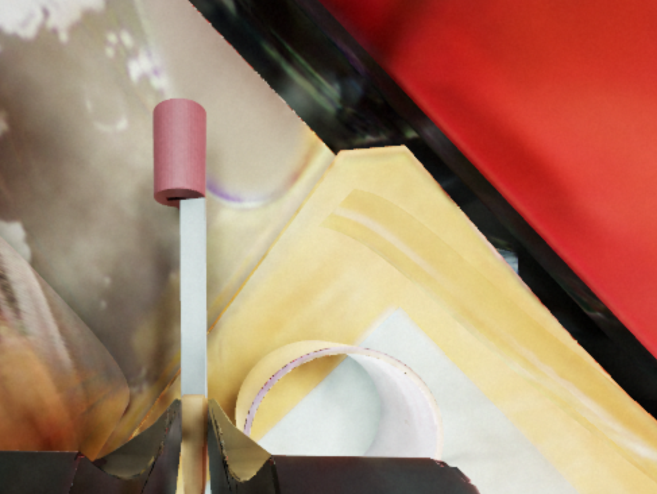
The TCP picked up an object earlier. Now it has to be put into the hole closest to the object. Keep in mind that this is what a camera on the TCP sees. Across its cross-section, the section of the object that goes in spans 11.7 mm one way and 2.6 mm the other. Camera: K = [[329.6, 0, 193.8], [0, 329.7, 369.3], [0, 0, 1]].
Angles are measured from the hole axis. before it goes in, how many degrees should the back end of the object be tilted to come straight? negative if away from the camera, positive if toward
-9.6°

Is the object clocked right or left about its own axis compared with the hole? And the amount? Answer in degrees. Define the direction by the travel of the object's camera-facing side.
left, 0.8°

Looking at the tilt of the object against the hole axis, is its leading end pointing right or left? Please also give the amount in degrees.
left, 0.4°

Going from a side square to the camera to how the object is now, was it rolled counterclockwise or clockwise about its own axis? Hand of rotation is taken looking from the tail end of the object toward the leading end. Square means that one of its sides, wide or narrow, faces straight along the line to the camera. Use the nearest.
counterclockwise

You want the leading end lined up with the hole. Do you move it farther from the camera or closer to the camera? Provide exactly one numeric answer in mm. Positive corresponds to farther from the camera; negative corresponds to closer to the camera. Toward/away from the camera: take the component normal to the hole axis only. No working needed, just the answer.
5

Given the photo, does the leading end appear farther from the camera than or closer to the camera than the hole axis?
closer

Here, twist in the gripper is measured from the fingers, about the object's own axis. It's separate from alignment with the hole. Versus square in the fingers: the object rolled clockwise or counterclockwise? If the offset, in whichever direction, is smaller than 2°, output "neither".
counterclockwise

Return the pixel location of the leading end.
(192, 199)

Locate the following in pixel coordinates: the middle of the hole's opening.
(179, 198)

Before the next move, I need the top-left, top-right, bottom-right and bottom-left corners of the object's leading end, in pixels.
(179, 199), (205, 197), (205, 200), (181, 202)

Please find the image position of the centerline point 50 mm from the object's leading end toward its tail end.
(193, 308)

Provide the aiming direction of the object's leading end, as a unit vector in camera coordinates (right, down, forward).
[0.00, -1.00, 0.03]

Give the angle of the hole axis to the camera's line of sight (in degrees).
70.6°

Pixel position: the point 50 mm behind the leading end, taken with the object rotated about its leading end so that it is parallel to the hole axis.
(192, 310)

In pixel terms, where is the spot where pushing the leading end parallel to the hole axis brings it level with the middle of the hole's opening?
(192, 194)

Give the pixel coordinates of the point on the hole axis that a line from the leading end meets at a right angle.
(179, 203)

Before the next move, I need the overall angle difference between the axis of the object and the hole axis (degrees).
9.6°
